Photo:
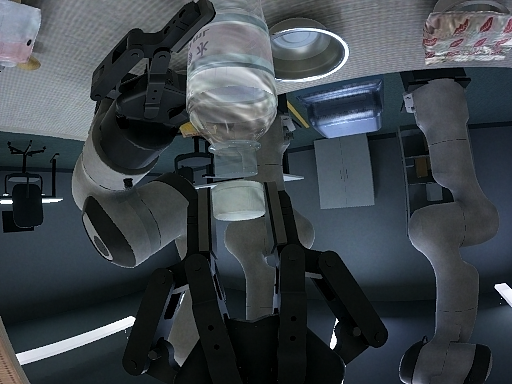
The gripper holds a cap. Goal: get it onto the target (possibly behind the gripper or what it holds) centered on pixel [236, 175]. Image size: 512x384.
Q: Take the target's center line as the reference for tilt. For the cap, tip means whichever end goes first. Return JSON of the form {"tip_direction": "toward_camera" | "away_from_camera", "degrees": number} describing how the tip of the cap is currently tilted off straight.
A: {"tip_direction": "away_from_camera", "degrees": 14}
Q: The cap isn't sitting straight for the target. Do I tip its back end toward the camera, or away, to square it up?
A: Away
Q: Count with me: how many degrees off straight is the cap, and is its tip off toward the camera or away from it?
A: 14 degrees, away from the camera.
